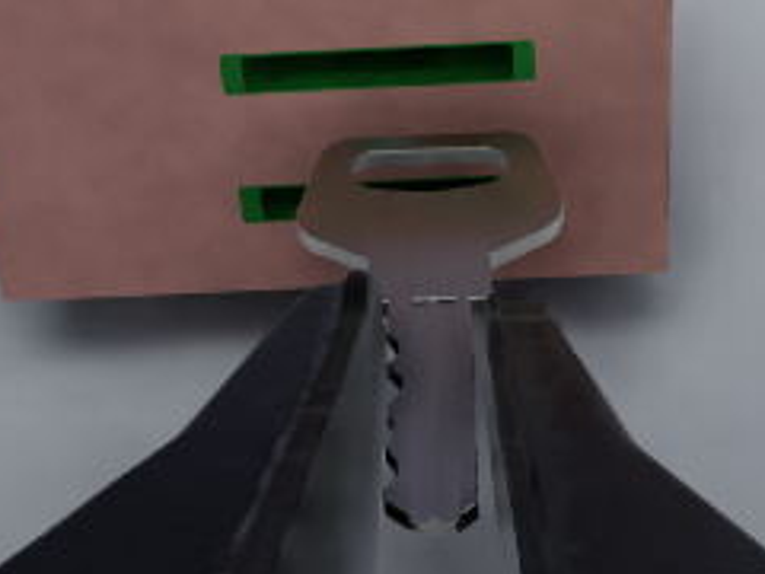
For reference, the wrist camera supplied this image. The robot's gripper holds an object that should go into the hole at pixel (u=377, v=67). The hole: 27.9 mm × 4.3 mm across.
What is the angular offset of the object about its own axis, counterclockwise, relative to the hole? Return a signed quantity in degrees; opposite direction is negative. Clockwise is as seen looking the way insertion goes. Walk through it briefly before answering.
Across its leading end, its midline runs from x=327, y=145 to x=531, y=136
Matched to the hole, that would run from x=328, y=146 to x=531, y=136
So it's rolled about 1° clockwise
=> -1

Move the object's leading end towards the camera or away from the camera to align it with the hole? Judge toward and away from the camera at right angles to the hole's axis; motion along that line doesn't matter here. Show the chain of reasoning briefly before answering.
Leading end at x=429, y=141, hole at x=377, y=67
Gap along the axis ≈ 5.0 mm
Pushed straight in, it lands at x=429, y=113
Its miss has a component of 43.6 px away from the camera
Scale that way ≈ 8.04 px/mm
Offset = 43.6 / 8.04 = 5.4 mm
=> Towards

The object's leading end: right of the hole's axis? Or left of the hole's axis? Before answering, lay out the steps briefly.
Leading end at x=429, y=141, hole at x=377, y=67
Gap along the axis ≈ 5.0 mm
Pushed straight in, it lands at x=429, y=113
Its miss has a component of 53.4 px right
Scale that way ≈ 9.66 px/mm
Offset = 53.4 / 9.66 = 5.5 mm
=> Right

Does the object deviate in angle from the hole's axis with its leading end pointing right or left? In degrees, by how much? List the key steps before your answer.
Leading end at x=429, y=141
50 mm back along its center line: x=429, y=526
If it were straight, that would be at x=426, y=528
The difference has a component of 2.2 px right
At about 13.27 px/mm, that's 2.2 / 13.27 = 0.2 mm
Its tail end leans asin(0.2 / 50) = 0° that way
=> 0°

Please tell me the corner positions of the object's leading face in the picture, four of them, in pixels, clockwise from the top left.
x=327, y=137, x=530, y=129, x=531, y=144, x=328, y=153

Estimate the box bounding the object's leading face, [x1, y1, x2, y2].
[327, 129, 531, 153]

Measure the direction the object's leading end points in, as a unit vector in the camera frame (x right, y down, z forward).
[0.00, -0.50, 0.86]

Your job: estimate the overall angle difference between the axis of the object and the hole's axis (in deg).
0
